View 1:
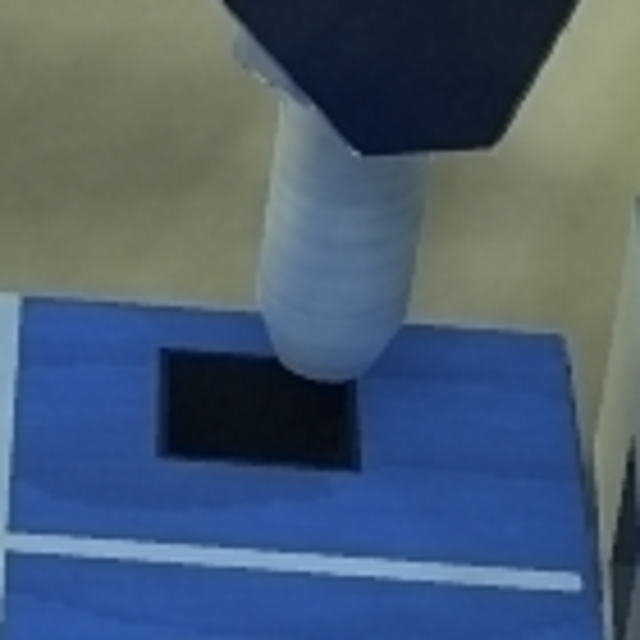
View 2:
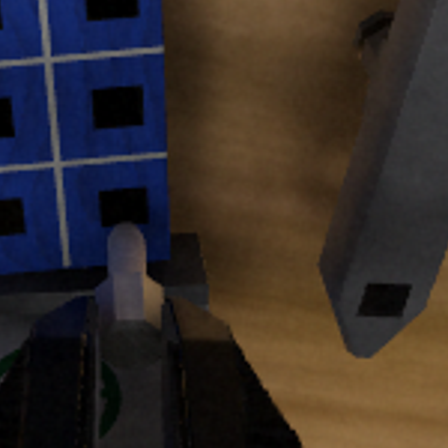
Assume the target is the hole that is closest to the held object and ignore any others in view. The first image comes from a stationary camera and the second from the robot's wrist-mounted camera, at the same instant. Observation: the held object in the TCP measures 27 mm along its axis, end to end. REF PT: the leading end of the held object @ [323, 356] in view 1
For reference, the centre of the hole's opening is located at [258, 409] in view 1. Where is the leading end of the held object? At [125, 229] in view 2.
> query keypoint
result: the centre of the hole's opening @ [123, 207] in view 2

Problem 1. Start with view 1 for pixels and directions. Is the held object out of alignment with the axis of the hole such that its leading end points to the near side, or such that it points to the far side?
Far side

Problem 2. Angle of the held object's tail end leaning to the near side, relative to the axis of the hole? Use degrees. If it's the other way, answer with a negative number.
4.1

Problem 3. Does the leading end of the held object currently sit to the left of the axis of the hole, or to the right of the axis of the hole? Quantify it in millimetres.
Right, 2.5 mm

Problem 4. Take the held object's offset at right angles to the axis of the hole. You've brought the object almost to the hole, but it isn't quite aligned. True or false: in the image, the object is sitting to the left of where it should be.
False
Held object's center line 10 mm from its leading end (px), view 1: [352, 162]
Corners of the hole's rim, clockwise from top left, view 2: [100, 192], [145, 188], [146, 221], [102, 225]
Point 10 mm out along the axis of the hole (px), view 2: [130, 246]
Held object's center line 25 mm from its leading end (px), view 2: [130, 339]
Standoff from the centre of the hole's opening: 3.0 mm
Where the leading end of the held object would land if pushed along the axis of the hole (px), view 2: [123, 217]
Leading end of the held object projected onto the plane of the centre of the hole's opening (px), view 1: [316, 415]
